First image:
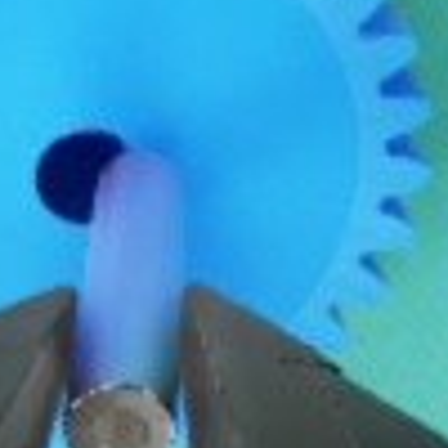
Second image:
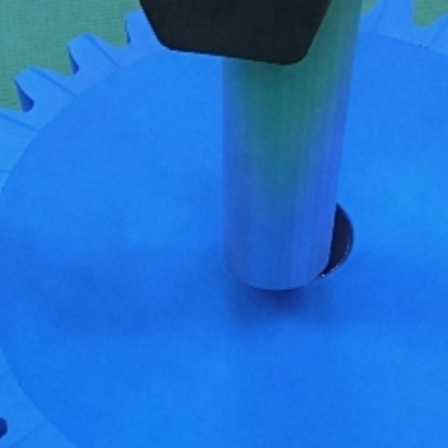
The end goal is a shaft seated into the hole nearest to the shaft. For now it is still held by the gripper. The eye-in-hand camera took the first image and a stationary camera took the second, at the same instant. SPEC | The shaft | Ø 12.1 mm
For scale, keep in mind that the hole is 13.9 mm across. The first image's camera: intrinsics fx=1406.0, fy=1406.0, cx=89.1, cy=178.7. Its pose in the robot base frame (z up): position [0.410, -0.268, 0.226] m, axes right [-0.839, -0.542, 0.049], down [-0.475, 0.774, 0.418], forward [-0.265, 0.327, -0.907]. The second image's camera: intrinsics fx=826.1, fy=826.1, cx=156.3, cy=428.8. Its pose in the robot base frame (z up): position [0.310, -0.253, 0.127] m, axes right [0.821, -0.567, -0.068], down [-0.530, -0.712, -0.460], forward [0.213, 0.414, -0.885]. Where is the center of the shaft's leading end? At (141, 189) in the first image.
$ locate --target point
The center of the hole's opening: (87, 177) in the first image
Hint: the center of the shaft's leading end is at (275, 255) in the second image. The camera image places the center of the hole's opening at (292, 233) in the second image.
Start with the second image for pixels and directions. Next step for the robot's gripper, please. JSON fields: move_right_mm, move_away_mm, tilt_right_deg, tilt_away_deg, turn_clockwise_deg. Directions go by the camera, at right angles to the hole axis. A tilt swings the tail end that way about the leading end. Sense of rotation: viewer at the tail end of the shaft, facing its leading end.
{"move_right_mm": 1.7, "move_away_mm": 7.0, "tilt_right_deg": 1, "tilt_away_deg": -8, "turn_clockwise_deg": 0}
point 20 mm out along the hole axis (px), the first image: (95, 243)
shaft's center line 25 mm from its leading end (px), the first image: (132, 286)
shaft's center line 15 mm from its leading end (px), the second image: (282, 143)
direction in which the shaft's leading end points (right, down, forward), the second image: [0.07, 0.58, 0.81]
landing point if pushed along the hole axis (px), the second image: (273, 277)
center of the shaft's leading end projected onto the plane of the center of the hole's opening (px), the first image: (138, 176)
